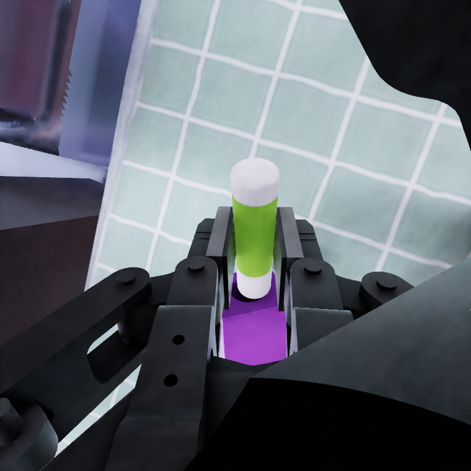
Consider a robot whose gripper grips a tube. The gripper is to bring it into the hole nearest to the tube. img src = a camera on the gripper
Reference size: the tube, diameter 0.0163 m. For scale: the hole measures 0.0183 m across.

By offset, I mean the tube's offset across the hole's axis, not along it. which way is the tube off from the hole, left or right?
right
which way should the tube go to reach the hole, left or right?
left
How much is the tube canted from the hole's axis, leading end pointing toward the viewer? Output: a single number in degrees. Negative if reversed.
-17
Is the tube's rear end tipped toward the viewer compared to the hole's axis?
Yes
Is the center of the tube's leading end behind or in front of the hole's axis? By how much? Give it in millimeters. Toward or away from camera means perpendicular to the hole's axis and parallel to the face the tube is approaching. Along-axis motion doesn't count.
0.5 mm in front
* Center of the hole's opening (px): [247, 289]
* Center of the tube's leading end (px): [254, 284]
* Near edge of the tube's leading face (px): [254, 299]
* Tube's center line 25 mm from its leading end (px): [254, 253]
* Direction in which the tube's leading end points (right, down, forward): [0.04, 0.65, 0.75]
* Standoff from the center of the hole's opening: 3.3 mm
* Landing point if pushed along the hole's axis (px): [253, 290]
